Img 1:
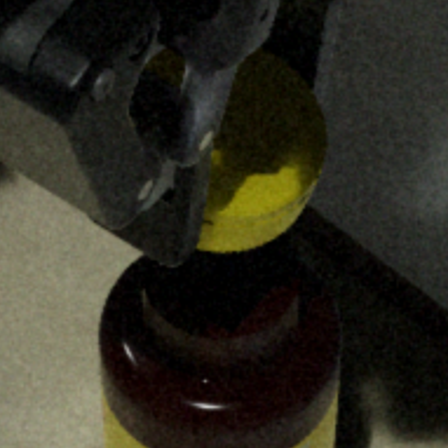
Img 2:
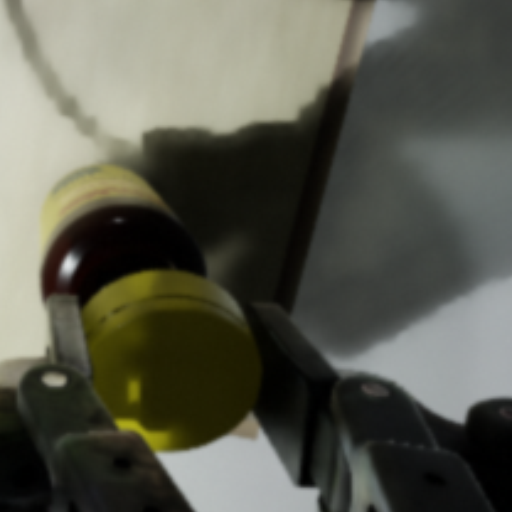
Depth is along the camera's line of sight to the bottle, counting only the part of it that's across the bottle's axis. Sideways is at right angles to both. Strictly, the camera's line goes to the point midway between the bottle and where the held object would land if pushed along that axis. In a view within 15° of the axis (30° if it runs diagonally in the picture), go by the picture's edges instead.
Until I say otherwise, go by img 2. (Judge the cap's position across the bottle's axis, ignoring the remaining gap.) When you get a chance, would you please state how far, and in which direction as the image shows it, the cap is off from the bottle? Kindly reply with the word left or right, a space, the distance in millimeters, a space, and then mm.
right 3 mm

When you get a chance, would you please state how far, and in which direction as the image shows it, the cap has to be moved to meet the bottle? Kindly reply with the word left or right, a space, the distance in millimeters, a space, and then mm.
left 3 mm

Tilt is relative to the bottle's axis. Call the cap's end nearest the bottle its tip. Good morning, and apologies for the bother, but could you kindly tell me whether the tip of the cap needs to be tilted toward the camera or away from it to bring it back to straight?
Away

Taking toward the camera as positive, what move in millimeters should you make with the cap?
-3 mm

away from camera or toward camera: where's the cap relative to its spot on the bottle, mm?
toward camera, 3 mm
